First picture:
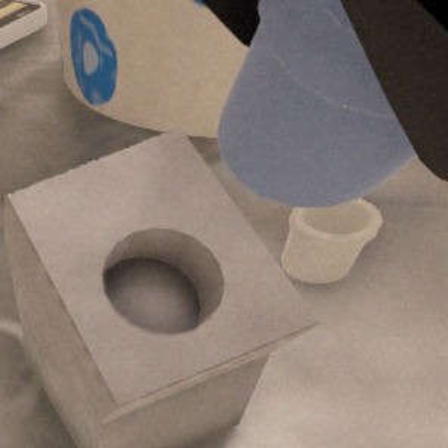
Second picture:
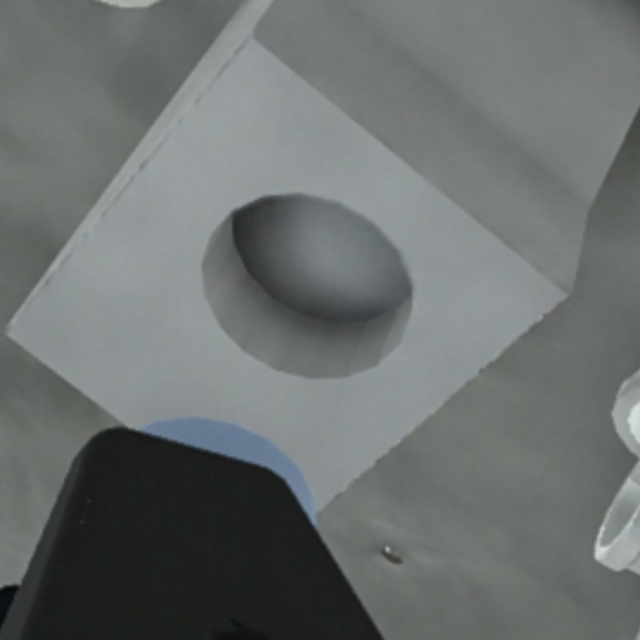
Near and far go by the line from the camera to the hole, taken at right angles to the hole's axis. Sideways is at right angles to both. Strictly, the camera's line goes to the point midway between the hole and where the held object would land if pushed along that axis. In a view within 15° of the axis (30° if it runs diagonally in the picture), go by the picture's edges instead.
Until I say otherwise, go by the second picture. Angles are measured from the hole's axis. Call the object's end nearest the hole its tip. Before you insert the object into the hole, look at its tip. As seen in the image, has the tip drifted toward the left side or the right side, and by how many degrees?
The left side, 6 degrees
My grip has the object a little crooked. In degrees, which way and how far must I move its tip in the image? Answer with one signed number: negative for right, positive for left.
-6°
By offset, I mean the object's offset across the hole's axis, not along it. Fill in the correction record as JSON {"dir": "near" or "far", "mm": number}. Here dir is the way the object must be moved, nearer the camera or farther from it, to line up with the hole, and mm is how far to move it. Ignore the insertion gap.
{"dir": "far", "mm": 3.6}
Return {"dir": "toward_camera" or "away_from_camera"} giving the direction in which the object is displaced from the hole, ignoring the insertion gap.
{"dir": "toward_camera"}
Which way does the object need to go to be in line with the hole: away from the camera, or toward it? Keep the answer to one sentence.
It needs to go away from the camera.
